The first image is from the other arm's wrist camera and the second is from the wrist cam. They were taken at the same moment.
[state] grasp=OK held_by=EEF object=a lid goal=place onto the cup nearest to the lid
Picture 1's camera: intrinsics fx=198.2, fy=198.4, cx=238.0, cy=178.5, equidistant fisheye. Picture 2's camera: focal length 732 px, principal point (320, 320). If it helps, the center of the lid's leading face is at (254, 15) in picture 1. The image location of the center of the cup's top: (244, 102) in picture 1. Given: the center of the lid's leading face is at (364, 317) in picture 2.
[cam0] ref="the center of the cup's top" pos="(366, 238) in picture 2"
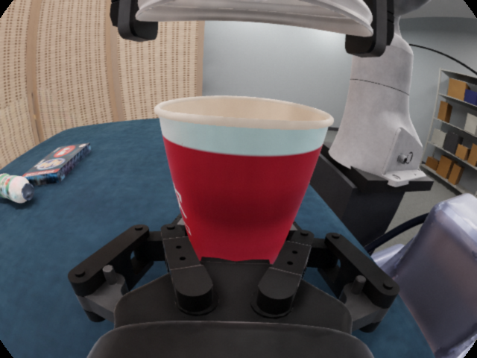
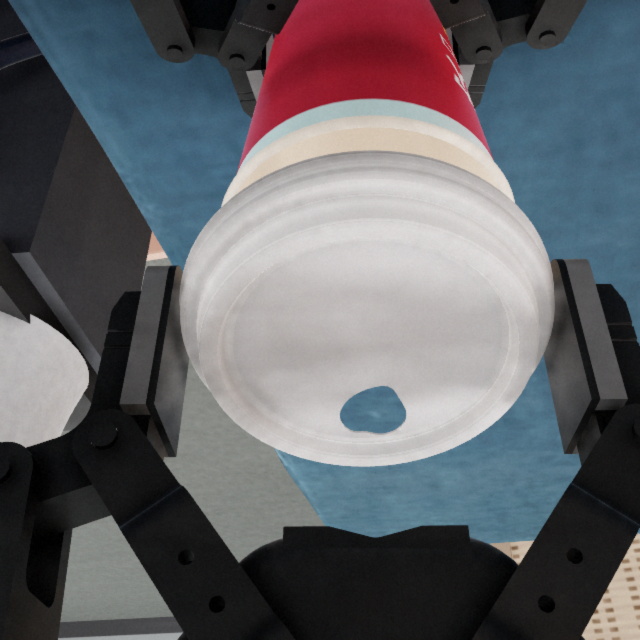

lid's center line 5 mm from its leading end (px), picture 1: (255, 3)
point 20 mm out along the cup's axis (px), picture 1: (247, 59)
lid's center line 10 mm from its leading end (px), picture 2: (366, 347)
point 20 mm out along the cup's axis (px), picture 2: (369, 297)
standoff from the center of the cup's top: 36.5 mm
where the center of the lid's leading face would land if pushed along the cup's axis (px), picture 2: (360, 201)
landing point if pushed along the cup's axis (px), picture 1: (249, 106)
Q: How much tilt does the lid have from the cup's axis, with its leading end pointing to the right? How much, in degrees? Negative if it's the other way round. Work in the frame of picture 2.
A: -1
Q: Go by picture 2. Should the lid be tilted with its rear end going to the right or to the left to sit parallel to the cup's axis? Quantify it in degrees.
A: left, 1°
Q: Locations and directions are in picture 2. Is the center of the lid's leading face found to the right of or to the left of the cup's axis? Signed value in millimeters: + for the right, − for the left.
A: -1.2
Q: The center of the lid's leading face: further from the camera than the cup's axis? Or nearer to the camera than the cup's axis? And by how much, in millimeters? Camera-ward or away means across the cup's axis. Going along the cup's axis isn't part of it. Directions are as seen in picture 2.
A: nearer, 14.4 mm
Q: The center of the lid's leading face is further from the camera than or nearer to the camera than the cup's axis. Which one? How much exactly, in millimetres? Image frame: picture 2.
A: nearer, 14.4 mm
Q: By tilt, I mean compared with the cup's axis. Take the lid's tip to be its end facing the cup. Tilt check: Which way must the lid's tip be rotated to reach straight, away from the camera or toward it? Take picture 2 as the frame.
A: The tip must be rotated 13° toward the camera.
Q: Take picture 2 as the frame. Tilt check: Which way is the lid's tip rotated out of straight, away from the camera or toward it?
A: The tip is rotated 13° away from the camera.
